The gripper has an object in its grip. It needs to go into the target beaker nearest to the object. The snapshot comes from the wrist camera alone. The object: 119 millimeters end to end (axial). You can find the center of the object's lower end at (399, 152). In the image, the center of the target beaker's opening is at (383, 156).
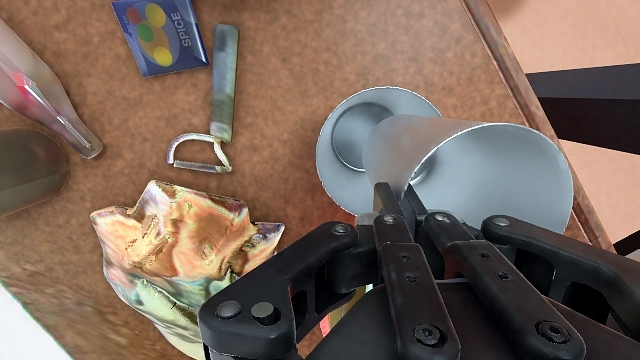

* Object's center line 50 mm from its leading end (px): (424, 171)
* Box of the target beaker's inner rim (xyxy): [317, 88, 450, 219]
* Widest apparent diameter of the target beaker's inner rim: 136 px
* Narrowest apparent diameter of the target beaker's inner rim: 129 px
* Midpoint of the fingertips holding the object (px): (390, 200)
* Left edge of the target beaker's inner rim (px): (316, 156)
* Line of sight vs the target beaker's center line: 14°
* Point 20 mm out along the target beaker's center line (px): (387, 161)
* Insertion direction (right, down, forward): [0.01, -0.23, 0.97]
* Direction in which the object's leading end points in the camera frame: [-0.11, -0.30, 0.95]
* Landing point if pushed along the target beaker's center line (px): (392, 147)
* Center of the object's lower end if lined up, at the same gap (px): (389, 162)

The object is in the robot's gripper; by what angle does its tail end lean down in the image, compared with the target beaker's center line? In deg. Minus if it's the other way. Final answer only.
4

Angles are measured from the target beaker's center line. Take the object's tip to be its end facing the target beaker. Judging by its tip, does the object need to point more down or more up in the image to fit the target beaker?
down

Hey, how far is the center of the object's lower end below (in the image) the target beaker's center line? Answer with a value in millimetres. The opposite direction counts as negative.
-7

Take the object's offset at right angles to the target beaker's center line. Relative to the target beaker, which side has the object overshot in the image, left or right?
Right

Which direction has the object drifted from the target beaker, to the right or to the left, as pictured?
It has drifted to the right.

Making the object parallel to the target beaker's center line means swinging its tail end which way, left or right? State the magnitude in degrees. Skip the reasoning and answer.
Left, 7°
